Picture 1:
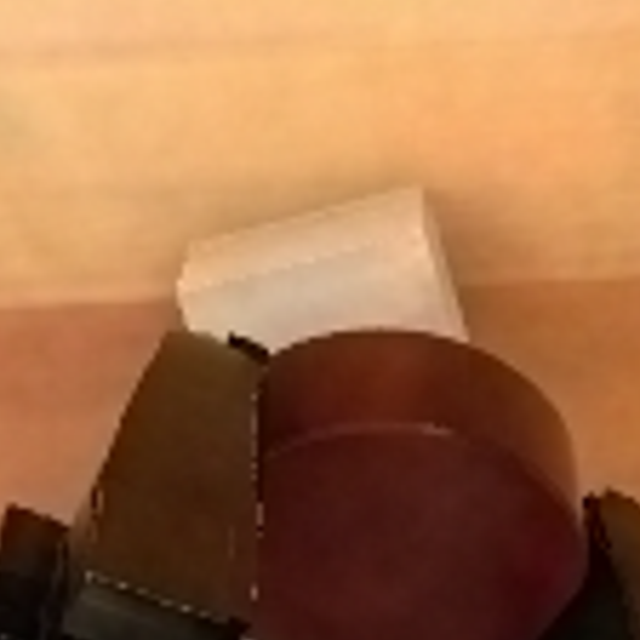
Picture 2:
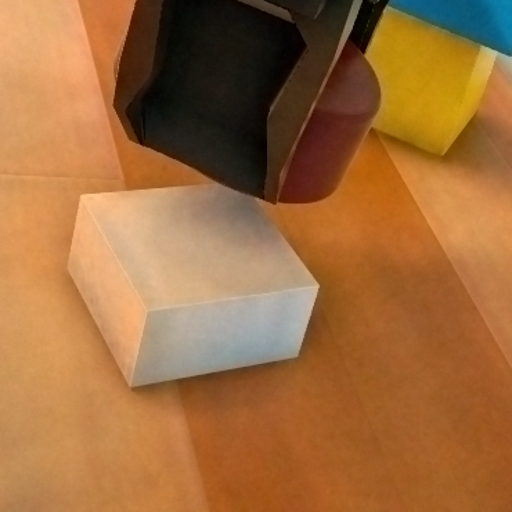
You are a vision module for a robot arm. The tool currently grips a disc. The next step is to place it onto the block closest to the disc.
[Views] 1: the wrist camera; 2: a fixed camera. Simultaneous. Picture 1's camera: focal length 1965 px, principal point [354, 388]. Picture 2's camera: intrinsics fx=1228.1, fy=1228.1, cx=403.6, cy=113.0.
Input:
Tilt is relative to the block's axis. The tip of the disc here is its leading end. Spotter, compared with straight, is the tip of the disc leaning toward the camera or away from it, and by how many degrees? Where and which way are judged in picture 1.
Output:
Toward the camera, 15.8°
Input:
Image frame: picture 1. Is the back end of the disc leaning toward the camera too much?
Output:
No
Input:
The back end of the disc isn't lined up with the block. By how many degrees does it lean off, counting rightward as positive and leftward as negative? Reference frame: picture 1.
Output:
-1.9°
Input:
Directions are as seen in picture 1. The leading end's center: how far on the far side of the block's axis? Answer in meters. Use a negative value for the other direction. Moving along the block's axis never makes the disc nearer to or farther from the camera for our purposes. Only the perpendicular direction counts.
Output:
0.0016
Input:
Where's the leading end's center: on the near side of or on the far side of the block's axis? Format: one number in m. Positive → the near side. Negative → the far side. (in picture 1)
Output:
-0.0016
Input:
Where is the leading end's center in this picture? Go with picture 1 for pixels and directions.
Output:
[390, 464]
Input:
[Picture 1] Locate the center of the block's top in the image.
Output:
[334, 373]
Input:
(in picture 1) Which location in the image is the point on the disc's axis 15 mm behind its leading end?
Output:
[382, 566]
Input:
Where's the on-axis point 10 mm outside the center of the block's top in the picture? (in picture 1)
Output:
[331, 413]
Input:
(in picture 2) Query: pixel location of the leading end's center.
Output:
[228, 120]
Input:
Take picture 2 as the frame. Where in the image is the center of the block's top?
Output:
[199, 239]
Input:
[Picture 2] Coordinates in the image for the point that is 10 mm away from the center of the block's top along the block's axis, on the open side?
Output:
[212, 187]
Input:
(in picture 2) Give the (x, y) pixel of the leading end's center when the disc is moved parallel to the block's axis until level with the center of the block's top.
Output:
[205, 215]
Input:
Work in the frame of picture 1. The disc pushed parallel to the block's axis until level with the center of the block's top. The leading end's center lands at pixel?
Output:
[391, 388]
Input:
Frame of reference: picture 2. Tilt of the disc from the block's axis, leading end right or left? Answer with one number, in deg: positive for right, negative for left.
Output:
-15.8
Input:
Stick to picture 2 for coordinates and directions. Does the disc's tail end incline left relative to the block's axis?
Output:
No
